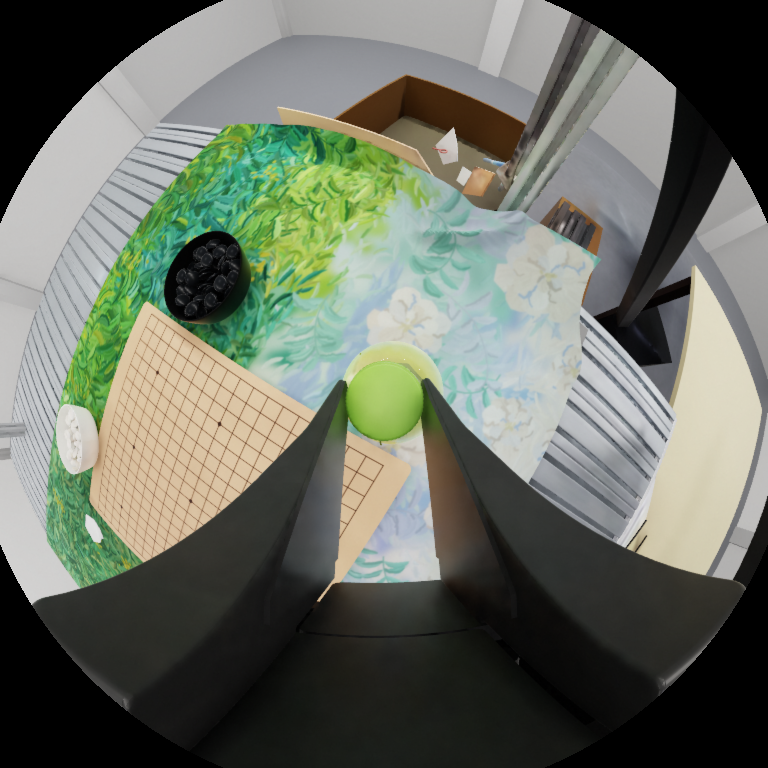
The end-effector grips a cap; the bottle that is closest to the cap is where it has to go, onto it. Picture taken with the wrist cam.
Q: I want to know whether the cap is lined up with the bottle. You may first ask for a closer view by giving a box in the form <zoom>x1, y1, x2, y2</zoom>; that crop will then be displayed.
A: <zoom>300, 350, 440, 490</zoom>
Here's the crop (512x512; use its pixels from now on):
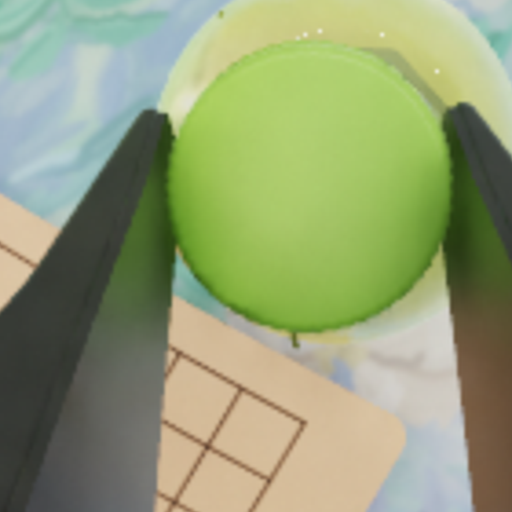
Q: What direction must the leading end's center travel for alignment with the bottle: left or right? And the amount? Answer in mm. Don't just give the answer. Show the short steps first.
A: Leading end at (309, 179), bottle at (349, 148)
Gap along the axis ≈ 2.7 mm
Pushed straight on, it lands at (309, 179)
Its miss has a component of 40.7 px left
Scale that way ≈ 8.22 px/mm
Offset = 40.7 / 8.22 = 5.0 mm
Answer: right, 5.0 mm
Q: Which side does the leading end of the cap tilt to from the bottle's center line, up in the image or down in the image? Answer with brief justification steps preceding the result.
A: Leading end at (309, 179)
10 mm back along its center line: (309, 186)
If it were straight, that would be at (309, 179)
The difference has a component of 6.6 px down in the image
At about 9.12 px/mm, that's 6.6 / 9.12 = 0.7 mm
Its back end leans asin(0.7 / 10) = 4° that way, so its leading end points up in the image
Answer: up
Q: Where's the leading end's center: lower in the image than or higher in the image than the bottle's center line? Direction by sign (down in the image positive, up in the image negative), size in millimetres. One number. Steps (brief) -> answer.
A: Leading end at (309, 179), bottle at (349, 148)
Gap along the axis ≈ 2.7 mm
Pushed straight on, it lands at (309, 179)
Its miss has a component of 30.7 px down in the image
Scale that way ≈ 8.22 px/mm
Offset = 30.7 / 8.22 = 3.7 mm
Answer: +3.7
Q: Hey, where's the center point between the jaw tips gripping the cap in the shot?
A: (297, 125)
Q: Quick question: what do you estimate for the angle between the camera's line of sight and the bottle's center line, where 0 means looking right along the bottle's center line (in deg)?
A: 3 degrees
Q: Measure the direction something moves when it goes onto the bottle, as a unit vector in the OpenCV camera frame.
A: [0.00, 0.05, 1.00]
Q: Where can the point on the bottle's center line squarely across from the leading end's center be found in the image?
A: (350, 147)
